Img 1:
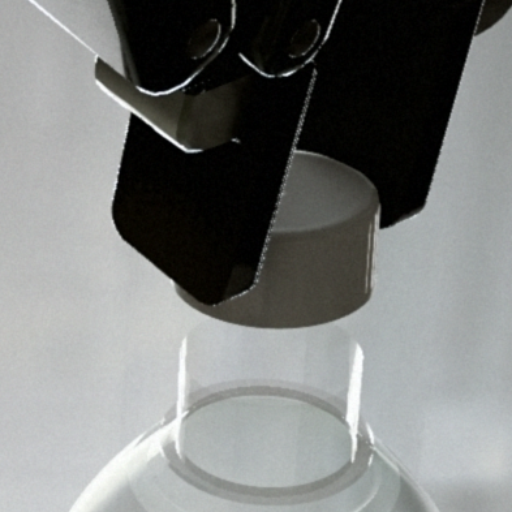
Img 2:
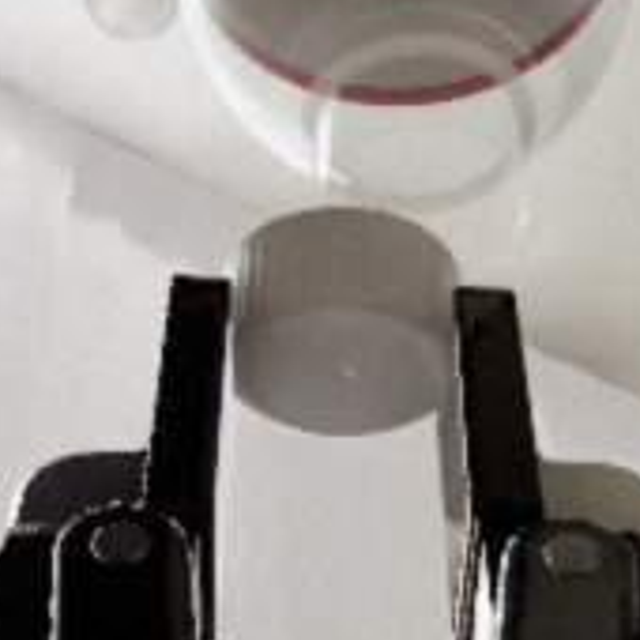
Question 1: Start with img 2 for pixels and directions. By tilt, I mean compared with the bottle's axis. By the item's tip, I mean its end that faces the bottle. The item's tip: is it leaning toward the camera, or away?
toward
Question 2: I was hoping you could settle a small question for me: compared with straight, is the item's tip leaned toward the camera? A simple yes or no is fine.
Yes
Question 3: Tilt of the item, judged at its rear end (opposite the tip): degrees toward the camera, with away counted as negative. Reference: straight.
-2°
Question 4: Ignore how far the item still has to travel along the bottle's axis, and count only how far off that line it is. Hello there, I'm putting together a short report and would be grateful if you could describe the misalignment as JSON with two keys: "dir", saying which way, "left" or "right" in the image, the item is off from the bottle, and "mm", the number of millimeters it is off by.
{"dir": "left", "mm": 10.0}
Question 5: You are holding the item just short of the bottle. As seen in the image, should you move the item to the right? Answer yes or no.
Yes
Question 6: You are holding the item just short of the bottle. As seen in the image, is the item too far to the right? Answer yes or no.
No
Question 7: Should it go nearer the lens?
Yes
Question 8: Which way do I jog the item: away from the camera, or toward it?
toward
